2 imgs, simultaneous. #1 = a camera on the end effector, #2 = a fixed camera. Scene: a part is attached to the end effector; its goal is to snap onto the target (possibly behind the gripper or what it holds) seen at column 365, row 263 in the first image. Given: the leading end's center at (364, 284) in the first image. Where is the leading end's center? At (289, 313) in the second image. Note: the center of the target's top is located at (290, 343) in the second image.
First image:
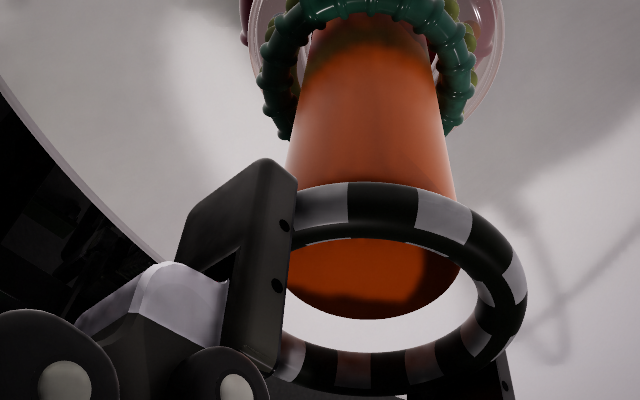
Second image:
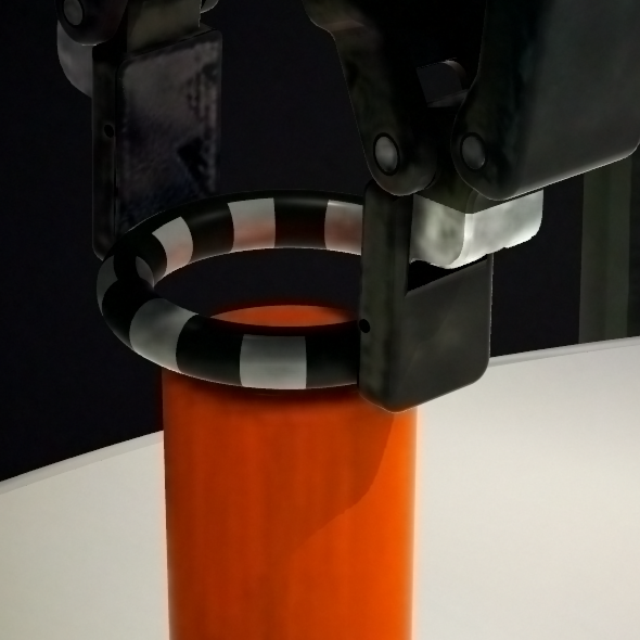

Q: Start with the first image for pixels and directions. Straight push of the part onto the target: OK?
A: Not yet. Tilt the part's back end 4.2° closer to the camera, pivoting on its leading end. Then push it straight on.
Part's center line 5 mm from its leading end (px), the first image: (364, 305)
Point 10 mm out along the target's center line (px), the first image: (365, 301)
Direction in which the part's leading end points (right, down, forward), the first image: [0.06, -0.69, 0.72]
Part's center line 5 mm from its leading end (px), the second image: (289, 284)
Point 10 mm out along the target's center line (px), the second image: (290, 283)
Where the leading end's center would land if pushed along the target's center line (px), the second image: (289, 344)
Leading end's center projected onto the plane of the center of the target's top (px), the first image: (364, 265)
